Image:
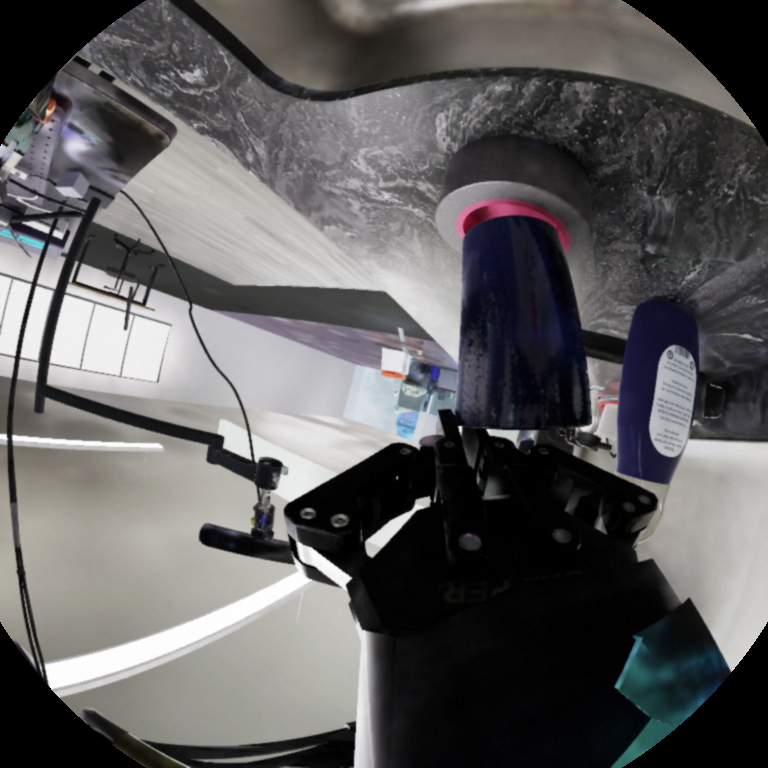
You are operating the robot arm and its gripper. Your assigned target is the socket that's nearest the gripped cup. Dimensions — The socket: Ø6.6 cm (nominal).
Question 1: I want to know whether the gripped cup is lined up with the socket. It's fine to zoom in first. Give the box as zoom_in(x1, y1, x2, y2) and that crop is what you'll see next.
zoom_in(260, 70, 680, 490)
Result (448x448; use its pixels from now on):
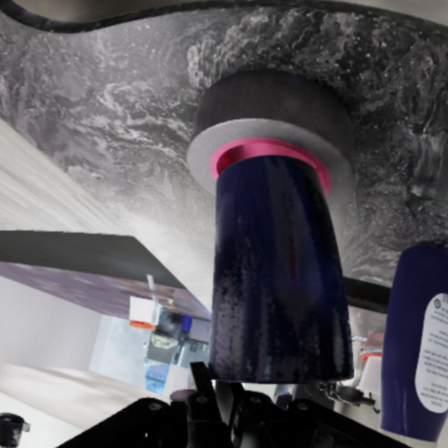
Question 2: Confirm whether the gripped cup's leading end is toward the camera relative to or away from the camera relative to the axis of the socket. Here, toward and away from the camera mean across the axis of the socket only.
Toward
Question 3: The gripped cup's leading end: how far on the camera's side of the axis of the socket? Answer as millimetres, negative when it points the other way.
10.4
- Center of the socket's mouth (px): (269, 177)
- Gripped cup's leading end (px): (267, 181)
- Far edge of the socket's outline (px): (266, 202)
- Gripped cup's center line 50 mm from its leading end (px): (277, 266)
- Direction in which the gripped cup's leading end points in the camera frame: [0.01, -1.00, 0.05]
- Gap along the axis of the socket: 9.9 mm
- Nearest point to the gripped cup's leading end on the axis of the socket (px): (268, 190)
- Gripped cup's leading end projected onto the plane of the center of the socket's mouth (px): (269, 167)
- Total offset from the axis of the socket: 10.4 mm
